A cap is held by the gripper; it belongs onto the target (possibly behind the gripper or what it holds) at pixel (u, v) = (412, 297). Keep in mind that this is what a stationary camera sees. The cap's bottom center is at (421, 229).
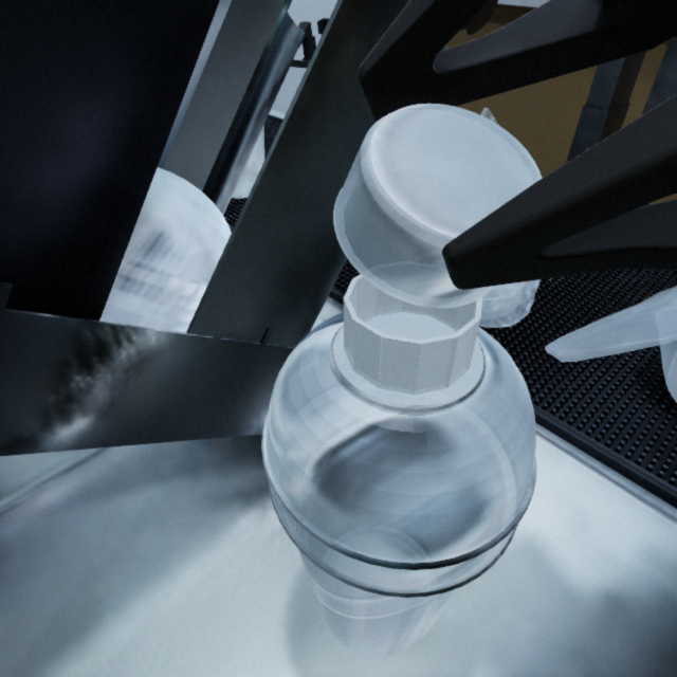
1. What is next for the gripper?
Tilt the cap's back end 16° left and 20° farther from the camera, pivoting on its bottom. Then slide it straight on.
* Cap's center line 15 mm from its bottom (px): (446, 183)
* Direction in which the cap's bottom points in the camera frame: [-0.19, 0.45, 0.87]
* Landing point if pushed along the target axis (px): (414, 298)
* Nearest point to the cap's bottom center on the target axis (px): (420, 228)
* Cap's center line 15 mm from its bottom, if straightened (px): (428, 166)
